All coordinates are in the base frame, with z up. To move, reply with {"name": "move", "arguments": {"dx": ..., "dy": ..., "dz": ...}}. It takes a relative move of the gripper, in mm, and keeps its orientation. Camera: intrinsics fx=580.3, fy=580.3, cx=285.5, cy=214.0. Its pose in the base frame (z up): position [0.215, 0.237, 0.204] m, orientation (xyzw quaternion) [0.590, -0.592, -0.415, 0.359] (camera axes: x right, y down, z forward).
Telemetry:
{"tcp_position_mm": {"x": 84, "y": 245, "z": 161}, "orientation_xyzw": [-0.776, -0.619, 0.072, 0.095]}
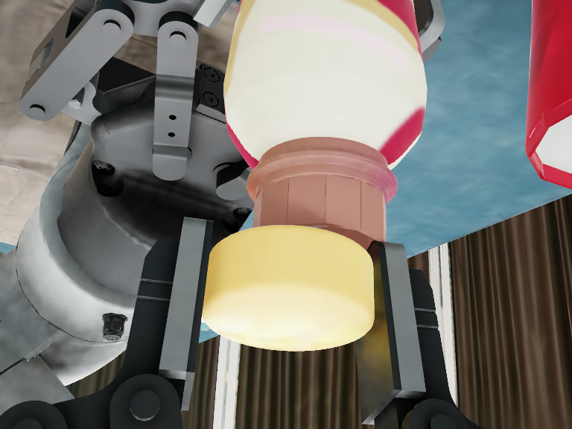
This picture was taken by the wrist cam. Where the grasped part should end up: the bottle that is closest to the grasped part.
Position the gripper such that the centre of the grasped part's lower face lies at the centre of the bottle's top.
{"name": "move", "arguments": {"dx": -5, "dy": -6, "dz": -5}}
